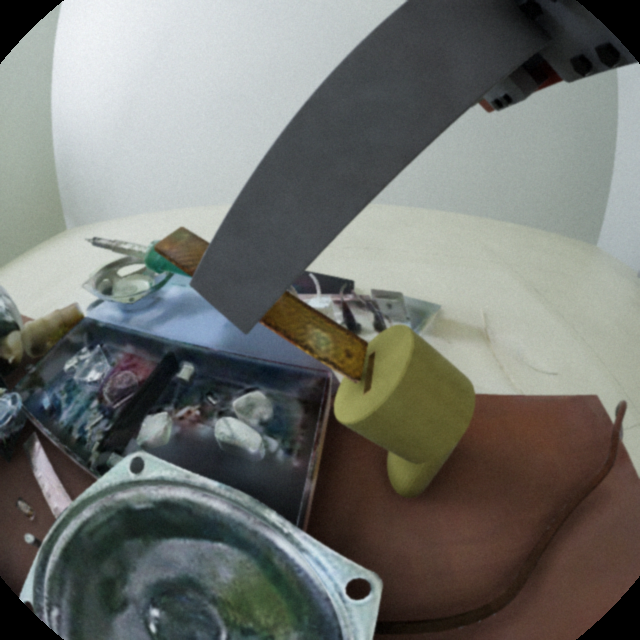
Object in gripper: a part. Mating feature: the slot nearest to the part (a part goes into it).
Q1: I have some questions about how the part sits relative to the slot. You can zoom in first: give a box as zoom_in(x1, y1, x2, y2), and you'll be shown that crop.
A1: zoom_in(260, 250, 400, 390)
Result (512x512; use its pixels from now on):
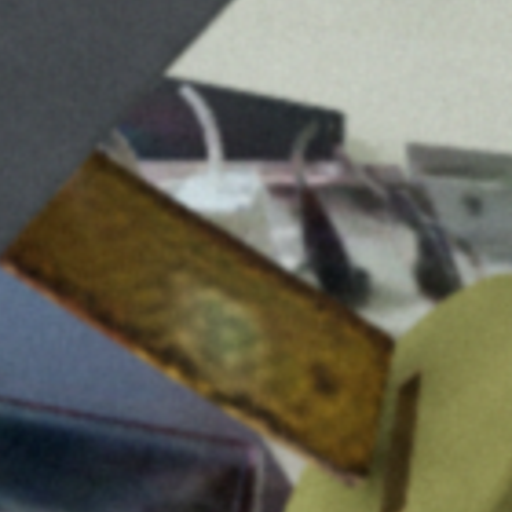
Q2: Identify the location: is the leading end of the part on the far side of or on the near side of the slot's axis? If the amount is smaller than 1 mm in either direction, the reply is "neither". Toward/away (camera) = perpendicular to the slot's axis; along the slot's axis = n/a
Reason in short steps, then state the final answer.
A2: Leading end at (383, 417), slot at (401, 443)
Gap along the axis ≈ 0.9 mm
Pushed straight in, it lands at (392, 423)
Its miss has a component of 19.9 px to the far side
Scale that way ≈ 4.81 px/mm
Offset = 19.9 / 4.81 = 4.1 mm
So: Far side
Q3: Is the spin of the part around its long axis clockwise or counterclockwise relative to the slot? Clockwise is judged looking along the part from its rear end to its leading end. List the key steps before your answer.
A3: Across its leading end, its midline runs from (361, 488) to (403, 353)
Matched to the slot, that would run from (371, 480) to (394, 362)
So it's rolled about 10° clockwise
So: Clockwise
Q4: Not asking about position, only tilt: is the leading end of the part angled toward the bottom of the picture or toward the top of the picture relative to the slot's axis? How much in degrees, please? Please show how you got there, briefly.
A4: Leading end at (383, 417)
30 mm back along its center line: (69, 220)
If it were straight, that would be at (83, 198)
The difference has a component of 26.0 px toward the bottom of the picture
At about 12.88 px/mm, that's 26.0 / 12.88 = 2.0 mm
Its rear end leans asin(2.0 / 30) = 4° that way, so its leading end points toward the top of the picture
So: 4° up
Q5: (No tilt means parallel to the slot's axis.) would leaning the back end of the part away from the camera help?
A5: no
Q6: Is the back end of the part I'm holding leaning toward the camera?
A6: No.
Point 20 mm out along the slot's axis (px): (197, 296)
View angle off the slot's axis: 66°
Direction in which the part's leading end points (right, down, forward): [0.84, 0.53, 0.08]
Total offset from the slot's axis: 4.2 mm
